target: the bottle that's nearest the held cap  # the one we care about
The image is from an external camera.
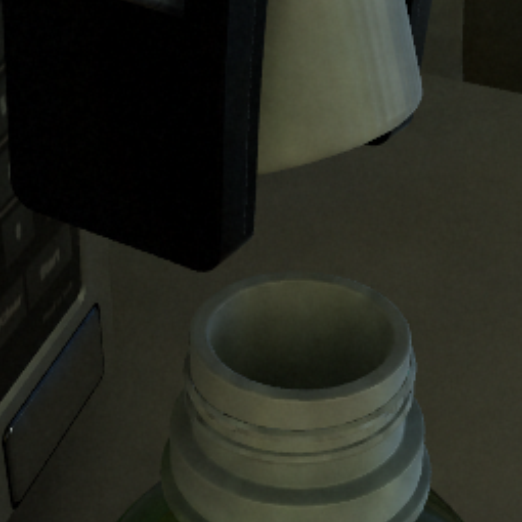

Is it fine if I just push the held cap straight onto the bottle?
No. Tilt the held cap's top 14.3 degrees right and 13.3 degrees towards the camera, pivoting on its leading end. Shift the held cap 4 mm right and 6 mm away from the camera. Then push it straight on.
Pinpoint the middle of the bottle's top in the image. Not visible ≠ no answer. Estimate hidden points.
x=301, y=331
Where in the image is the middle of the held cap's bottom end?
x=271, y=131
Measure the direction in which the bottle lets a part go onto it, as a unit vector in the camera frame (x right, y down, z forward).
[-0.08, 0.77, 0.63]
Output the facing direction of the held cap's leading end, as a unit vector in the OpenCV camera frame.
[0.18, 0.87, 0.45]
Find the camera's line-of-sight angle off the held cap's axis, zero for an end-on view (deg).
75.7
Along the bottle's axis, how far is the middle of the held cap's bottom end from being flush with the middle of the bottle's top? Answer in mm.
28 mm
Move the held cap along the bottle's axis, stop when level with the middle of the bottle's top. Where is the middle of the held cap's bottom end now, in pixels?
x=268, y=364
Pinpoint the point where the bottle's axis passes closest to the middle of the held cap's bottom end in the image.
x=308, y=102
